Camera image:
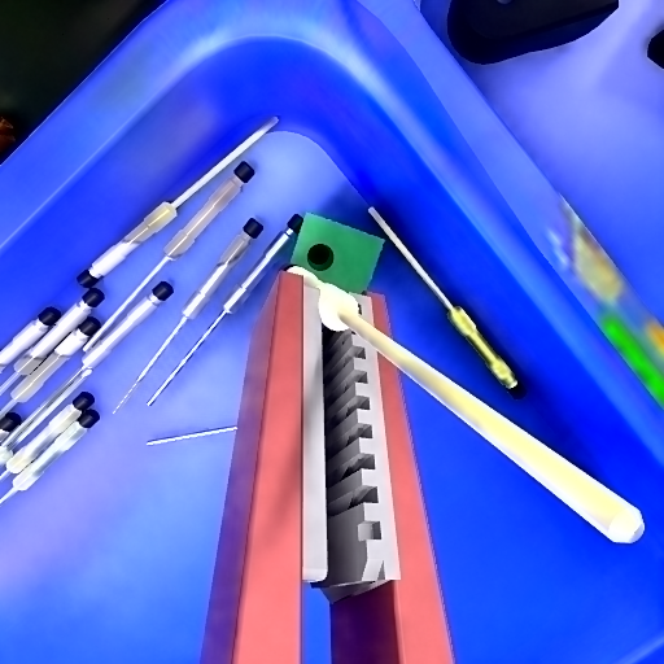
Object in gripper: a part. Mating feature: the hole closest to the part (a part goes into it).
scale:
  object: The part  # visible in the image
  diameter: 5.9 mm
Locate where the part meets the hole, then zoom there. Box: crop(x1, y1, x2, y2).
crop(220, 190, 370, 340)
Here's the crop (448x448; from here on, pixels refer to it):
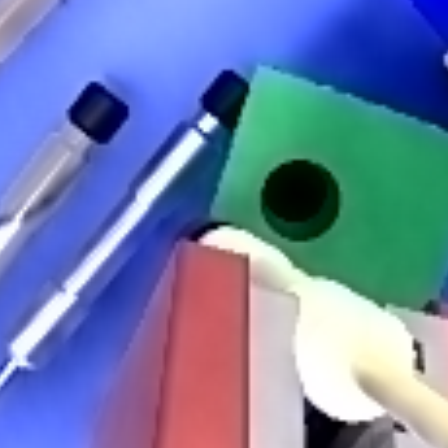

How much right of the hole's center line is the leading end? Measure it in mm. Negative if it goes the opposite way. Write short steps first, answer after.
Leading end at (207, 251), hole at (300, 200)
Gap along the axis ≈ 8.6 mm
Pushed straight in, it lands at (212, 244)
Its miss has a component of 88.7 px left
Scale that way ≈ 11.51 px/mm
Offset = 88.7 / 11.51 = 7.7 mm
Final answer: -7.7

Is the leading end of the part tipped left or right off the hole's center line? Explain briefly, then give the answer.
Leading end at (207, 251)
50 mm back along its center line: (414, 406)
If it were straight, that would be at (146, 337)
The difference has a component of 268.2 px right
At about 22.99 px/mm, that's 268.2 / 22.99 = 11.7 mm
Its tail end leans asin(11.7 / 50) = 14° that way, so its leading end points left
Final answer: left

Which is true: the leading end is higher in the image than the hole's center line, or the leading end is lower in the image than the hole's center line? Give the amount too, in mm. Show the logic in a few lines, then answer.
Leading end at (207, 251), hole at (300, 200)
Gap along the axis ≈ 8.6 mm
Pushed straight in, it lands at (212, 244)
Its miss has a component of 43.3 px down in the image
Scale that way ≈ 11.61 px/mm
Offset = 43.3 / 11.61 = 3.7 mm
Final answer: 3.7 mm lower

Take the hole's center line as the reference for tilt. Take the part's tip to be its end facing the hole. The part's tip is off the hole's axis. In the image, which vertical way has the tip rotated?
Up
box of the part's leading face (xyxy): [171, 214, 242, 287]
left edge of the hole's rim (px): (259, 200)
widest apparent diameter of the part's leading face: 73 px
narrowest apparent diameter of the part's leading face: 71 px
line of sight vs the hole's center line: 2°
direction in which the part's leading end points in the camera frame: [-0.28, -0.26, 0.92]
